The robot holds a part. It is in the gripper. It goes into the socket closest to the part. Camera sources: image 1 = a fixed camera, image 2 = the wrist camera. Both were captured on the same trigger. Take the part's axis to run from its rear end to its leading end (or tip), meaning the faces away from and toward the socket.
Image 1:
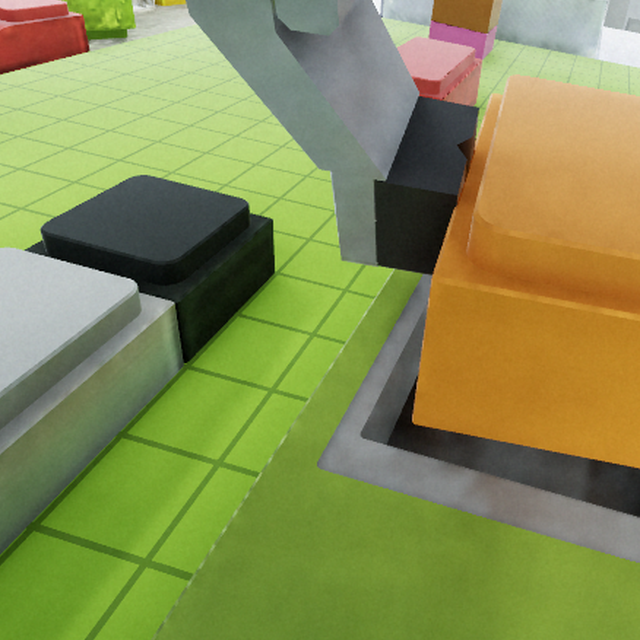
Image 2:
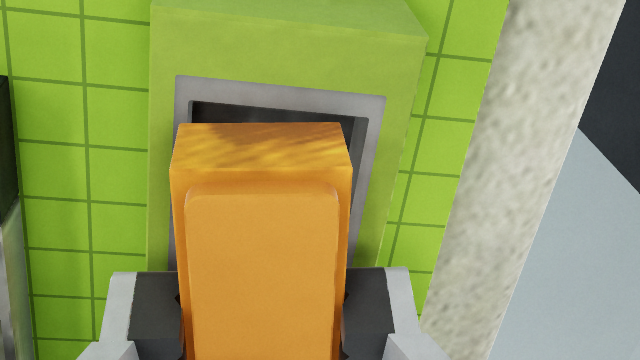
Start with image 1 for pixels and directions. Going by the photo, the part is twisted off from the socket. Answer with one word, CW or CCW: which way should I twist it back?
CW
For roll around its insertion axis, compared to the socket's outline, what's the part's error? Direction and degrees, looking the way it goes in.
Counterclockwise 6.2°
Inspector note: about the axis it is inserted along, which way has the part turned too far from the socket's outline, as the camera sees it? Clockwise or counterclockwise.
counterclockwise
